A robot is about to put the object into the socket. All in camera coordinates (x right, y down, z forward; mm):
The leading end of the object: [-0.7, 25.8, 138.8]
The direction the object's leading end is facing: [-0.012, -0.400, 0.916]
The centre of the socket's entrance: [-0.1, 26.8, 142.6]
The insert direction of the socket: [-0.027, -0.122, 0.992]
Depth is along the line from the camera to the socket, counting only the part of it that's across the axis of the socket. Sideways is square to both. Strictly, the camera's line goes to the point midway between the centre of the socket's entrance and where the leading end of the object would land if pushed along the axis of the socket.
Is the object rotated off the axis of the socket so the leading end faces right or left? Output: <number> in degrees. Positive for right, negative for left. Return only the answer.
2

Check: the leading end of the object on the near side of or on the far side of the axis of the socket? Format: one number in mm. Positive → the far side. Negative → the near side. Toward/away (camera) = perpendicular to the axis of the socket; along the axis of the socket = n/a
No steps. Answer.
-1.6

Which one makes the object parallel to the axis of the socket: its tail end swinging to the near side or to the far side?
near side

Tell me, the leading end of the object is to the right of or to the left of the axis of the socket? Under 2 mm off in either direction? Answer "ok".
ok
